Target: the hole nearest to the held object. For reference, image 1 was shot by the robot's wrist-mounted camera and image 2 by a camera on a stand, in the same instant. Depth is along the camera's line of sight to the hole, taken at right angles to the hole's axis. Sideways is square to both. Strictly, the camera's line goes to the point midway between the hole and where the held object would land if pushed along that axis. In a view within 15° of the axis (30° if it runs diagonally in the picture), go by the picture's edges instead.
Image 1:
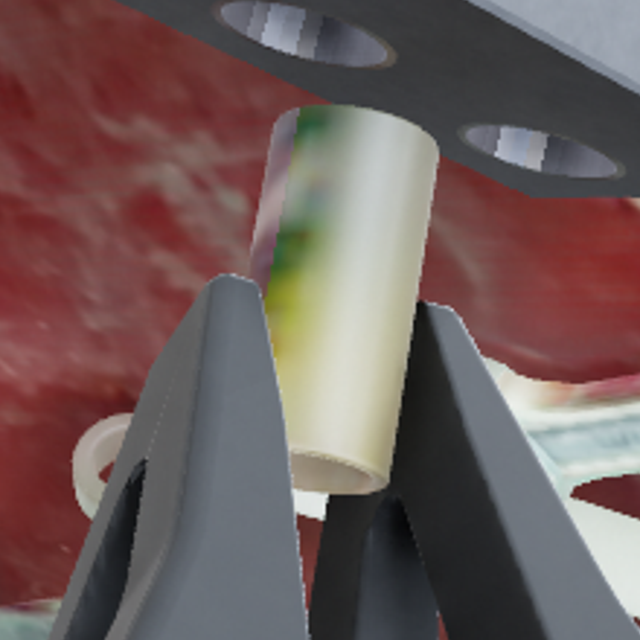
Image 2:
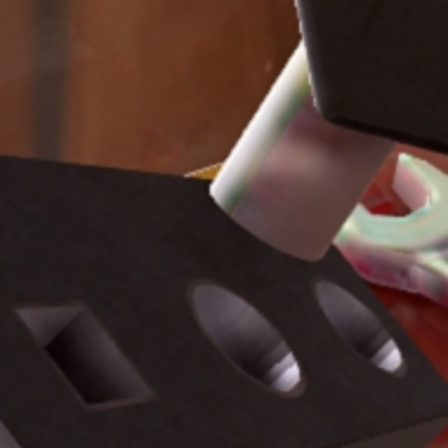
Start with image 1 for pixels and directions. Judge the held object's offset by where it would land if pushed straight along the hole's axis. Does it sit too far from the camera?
No.

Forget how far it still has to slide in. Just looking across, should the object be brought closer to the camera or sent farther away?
farther away

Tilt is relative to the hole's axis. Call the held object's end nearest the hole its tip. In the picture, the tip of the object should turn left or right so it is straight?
right

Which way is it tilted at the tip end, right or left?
left

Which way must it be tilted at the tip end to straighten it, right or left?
right

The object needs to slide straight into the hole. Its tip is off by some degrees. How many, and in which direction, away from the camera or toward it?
10 degrees, away from the camera.

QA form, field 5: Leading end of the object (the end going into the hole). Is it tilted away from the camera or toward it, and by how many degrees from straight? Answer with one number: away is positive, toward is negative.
10°

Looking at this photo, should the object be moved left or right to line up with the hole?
It should be moved left.

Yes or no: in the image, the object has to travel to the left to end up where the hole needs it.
Yes

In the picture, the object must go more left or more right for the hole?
More left
